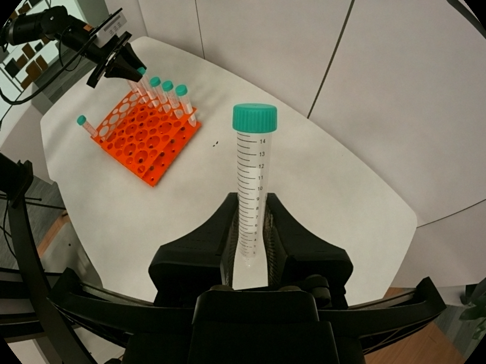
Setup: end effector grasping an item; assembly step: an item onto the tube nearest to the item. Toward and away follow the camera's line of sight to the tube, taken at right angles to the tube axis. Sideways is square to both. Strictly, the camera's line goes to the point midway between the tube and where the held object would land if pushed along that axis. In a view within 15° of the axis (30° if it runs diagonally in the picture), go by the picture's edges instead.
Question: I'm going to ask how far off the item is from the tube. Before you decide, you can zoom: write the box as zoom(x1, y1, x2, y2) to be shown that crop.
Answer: zoom(90, 20, 190, 120)
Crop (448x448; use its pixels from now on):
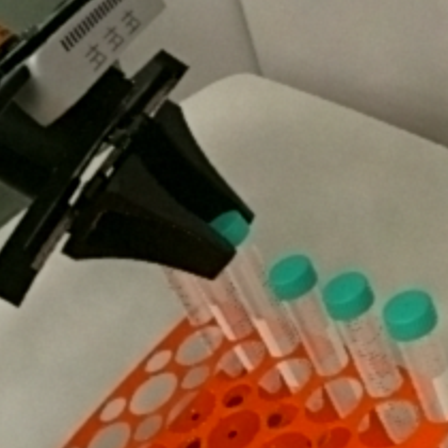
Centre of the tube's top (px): (240, 255)
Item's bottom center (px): (230, 240)
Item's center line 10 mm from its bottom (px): (220, 225)
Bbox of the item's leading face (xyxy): [211, 225, 250, 256]
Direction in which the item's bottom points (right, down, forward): [0.17, 0.35, 0.92]
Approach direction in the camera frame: [0.02, 0.36, 0.93]
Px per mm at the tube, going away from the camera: 1.0
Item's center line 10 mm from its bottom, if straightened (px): (222, 224)
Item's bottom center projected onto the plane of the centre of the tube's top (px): (236, 252)
